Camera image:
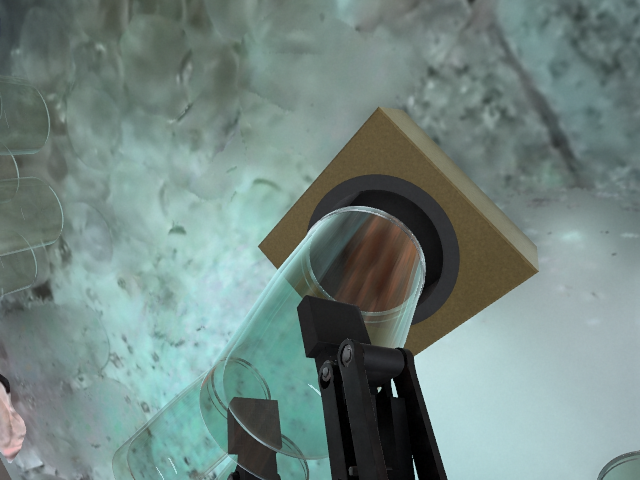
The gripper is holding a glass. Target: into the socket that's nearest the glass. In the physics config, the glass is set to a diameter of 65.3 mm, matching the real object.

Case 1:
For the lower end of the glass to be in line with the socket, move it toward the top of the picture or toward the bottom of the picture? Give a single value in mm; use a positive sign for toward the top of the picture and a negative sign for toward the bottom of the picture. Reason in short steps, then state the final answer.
Leading end at (363, 263), socket at (376, 254)
Gap along the axis ≈ 11.2 mm
Pushed straight in, it lands at (370, 257)
Its miss has a component of 3.6 px toward the bottom of the picture
Scale that way ≈ 1.74 px/mm
Offset = 3.6 / 1.74 = 2.1 mm
So: 2.1

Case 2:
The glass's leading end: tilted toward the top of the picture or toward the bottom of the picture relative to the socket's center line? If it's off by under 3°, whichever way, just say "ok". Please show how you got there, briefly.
Leading end at (363, 263)
50 mm back along its center line: (333, 317)
If it were straight, that would be at (321, 297)
The difference has a component of 18.8 px toward the bottom of the picture
At about 2.18 px/mm, that's 18.8 / 2.18 = 8.6 mm
Its rear end leans asin(8.6 / 50) = 10° that way, so its leading end points toward the top of the picture
So: up

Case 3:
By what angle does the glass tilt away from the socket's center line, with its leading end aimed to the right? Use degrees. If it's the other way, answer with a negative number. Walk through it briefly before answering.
Leading end at (363, 263)
50 mm back along its center line: (333, 317)
If it were straight, that would be at (321, 297)
The difference has a component of 11.0 px to the right
At about 2.19 px/mm, that's 11.0 / 2.19 = 5.0 mm
Its rear end leans asin(5.0 / 50) = 6° that way, so its leading end points to the left
So: -6

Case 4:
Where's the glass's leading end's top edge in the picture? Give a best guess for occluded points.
(362, 205)

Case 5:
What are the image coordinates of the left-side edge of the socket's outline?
(318, 246)

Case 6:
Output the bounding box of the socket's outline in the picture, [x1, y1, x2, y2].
[318, 189, 443, 314]

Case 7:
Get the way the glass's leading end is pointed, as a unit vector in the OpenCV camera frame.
[0.34, -0.41, 0.85]
